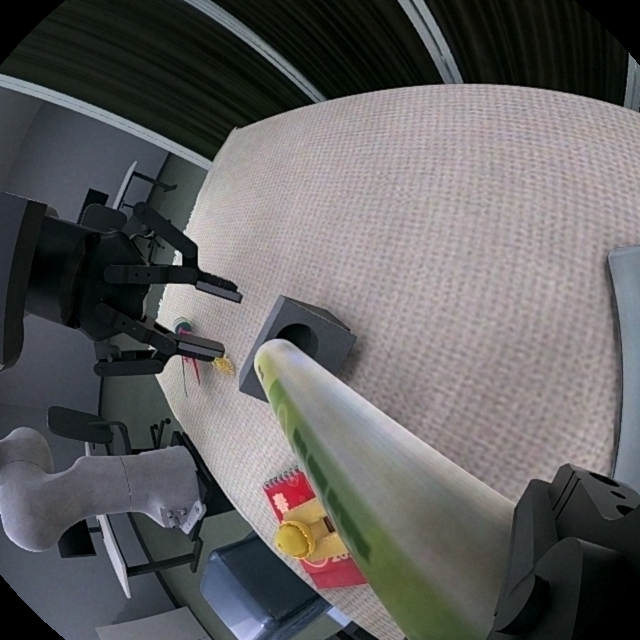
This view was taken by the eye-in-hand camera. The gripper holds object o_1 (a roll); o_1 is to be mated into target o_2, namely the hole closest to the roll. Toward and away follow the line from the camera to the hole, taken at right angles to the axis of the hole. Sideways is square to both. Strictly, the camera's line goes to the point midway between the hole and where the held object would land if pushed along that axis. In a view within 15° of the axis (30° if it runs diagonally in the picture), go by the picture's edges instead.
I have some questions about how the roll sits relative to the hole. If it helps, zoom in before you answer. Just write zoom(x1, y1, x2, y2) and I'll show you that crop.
zoom(170, 290, 400, 520)
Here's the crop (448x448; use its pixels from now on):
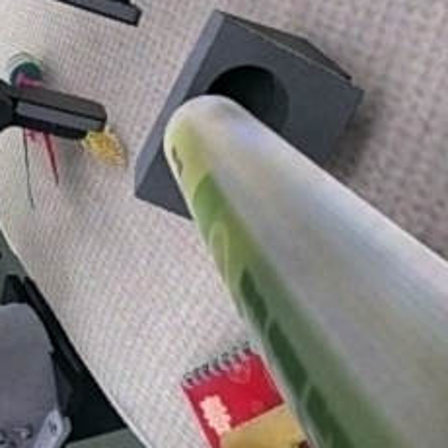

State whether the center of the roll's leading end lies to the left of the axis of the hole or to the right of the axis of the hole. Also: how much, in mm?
20 mm left

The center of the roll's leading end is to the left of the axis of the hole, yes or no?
yes

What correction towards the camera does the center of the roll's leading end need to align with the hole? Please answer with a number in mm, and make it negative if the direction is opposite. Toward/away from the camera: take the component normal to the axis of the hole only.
1

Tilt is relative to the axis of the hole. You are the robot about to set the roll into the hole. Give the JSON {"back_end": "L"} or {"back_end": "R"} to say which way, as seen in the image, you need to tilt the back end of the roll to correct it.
{"back_end": "L"}

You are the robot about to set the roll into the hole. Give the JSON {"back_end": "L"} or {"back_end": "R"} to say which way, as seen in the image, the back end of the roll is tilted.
{"back_end": "R"}

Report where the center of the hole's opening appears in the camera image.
[246, 108]

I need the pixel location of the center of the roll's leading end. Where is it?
[208, 139]

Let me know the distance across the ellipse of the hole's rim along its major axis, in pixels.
88

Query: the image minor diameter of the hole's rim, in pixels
83

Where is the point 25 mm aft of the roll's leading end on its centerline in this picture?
[222, 156]

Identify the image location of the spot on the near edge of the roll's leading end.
[189, 99]

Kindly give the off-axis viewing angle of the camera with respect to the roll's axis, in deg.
19

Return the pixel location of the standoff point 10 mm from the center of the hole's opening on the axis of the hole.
[250, 114]

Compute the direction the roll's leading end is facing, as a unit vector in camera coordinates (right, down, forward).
[-0.34, -0.11, 0.93]

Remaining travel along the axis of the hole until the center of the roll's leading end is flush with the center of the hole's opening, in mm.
Can't tell exactly from this far: probably 0 to 23 mm. A closer look would help.

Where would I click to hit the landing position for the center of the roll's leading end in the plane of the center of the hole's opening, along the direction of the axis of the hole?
[205, 128]

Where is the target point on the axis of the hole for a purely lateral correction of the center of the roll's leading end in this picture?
[252, 117]
